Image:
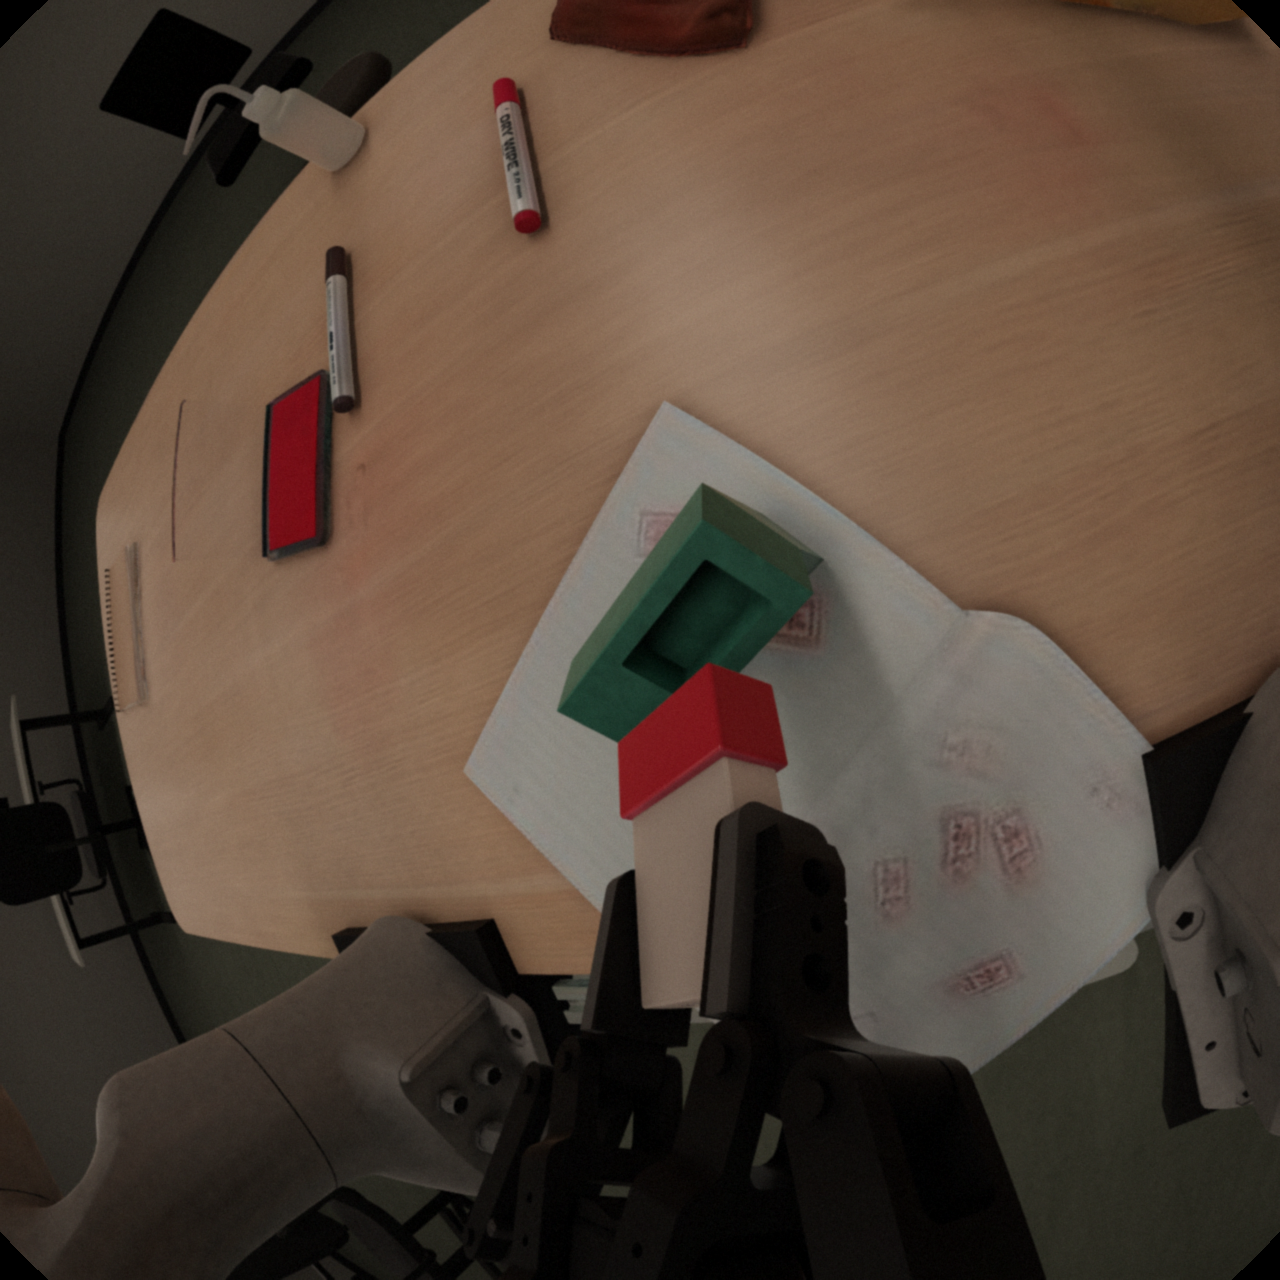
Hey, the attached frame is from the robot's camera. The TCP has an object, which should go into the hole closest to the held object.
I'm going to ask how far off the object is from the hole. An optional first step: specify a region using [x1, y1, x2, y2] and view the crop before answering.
[430, 360, 1020, 950]
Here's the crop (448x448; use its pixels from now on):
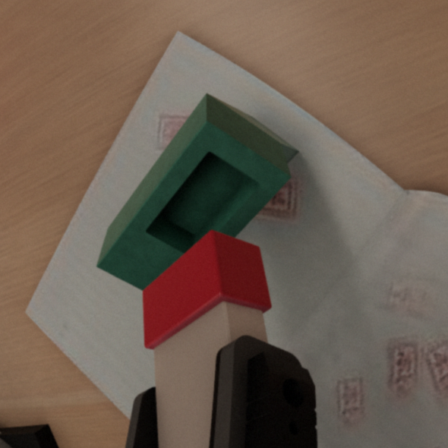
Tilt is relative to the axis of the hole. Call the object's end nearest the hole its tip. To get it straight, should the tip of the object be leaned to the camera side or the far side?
Lean it 16° to the far side.
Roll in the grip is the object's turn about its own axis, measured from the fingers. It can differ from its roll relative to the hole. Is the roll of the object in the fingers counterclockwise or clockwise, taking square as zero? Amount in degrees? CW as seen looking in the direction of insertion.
Clockwise, 1°
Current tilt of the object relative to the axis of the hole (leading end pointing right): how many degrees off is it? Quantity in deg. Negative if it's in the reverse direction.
-7
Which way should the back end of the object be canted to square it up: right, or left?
It should be canted left.
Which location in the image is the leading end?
(198, 269)
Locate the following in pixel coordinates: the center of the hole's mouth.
(200, 208)
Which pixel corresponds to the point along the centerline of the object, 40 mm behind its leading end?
(211, 394)
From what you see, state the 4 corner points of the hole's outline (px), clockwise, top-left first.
(208, 150), (261, 184), (193, 258), (144, 231)
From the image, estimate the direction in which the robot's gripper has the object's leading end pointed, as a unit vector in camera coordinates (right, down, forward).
[-0.05, -0.77, 0.63]
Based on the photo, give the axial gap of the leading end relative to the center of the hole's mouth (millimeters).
32.4 mm
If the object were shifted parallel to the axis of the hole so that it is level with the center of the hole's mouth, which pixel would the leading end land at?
(200, 210)
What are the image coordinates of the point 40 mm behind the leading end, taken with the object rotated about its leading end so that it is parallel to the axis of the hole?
(193, 377)
